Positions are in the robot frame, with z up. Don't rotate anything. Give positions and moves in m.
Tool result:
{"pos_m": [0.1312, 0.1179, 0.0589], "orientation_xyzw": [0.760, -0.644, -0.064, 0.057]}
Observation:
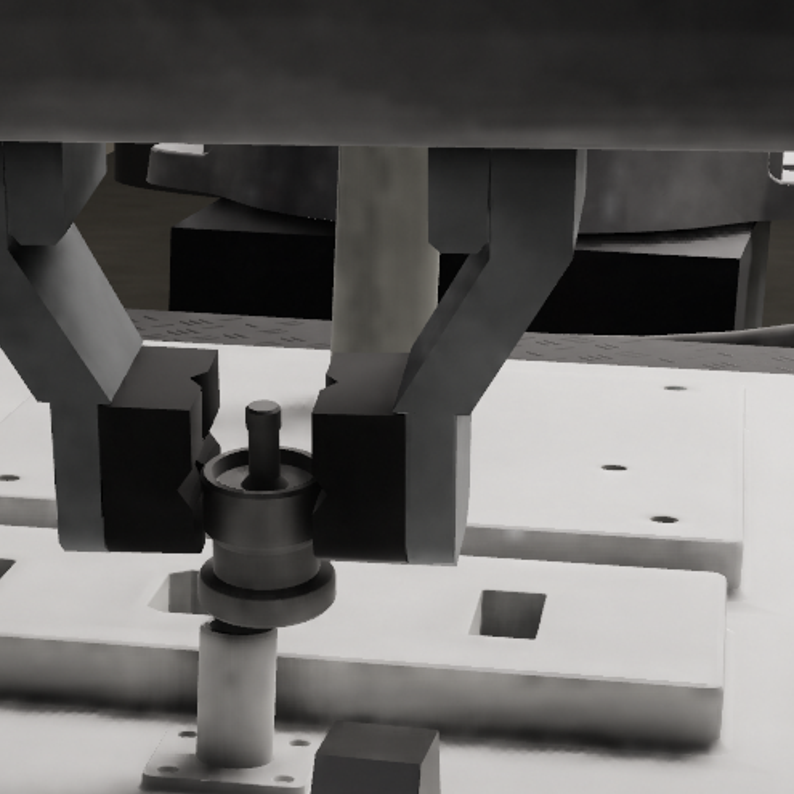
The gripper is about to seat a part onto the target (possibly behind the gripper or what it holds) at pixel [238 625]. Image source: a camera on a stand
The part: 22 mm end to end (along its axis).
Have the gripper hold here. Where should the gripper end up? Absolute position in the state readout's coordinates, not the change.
[0.1312, 0.1179, 0.0589]

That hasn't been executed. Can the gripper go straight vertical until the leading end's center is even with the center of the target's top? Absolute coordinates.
[0.1312, 0.1179, 0.0560]
